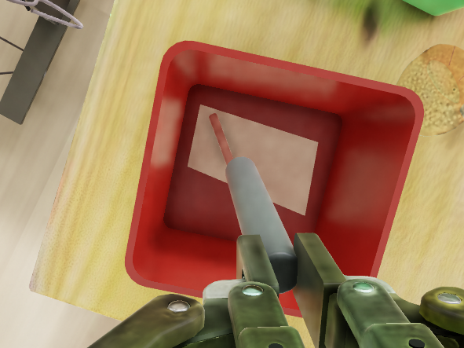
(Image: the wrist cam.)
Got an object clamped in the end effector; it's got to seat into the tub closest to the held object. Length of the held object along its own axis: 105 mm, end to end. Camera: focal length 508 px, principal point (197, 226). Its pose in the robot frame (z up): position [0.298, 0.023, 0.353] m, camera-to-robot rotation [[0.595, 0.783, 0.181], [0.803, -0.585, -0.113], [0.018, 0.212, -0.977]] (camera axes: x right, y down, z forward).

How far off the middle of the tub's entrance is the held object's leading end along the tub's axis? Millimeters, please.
Hard to tell from nearly end-on: probably 0 to 18 mm. A look from the side would help.
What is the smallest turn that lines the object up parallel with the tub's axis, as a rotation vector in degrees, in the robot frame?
[-6, -11, 0]
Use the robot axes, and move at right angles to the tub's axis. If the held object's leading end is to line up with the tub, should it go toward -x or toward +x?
+x
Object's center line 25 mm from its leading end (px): (246, 187)
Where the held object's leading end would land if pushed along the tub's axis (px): (239, 169)
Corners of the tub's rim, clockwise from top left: (172, 44), (419, 99), (355, 320), (128, 276)
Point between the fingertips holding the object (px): (275, 260)
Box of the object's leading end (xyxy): [225, 155, 255, 184]
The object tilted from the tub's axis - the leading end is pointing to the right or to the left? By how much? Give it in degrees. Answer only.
Left, 1°
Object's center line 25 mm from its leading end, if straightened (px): (245, 176)
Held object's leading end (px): (240, 170)
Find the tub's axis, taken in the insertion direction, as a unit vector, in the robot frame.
[0.00, 0.00, -1.00]
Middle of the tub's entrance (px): (269, 191)
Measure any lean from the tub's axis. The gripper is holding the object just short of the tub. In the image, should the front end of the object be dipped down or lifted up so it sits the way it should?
down
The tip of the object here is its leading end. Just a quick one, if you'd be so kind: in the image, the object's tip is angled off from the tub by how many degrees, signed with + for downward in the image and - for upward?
-13°
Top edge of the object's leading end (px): (241, 155)
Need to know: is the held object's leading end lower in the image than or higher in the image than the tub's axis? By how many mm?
Higher, 11.3 mm
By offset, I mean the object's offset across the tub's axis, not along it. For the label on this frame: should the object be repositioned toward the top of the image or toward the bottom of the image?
Bottom
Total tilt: 13°
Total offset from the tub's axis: 19.5 mm
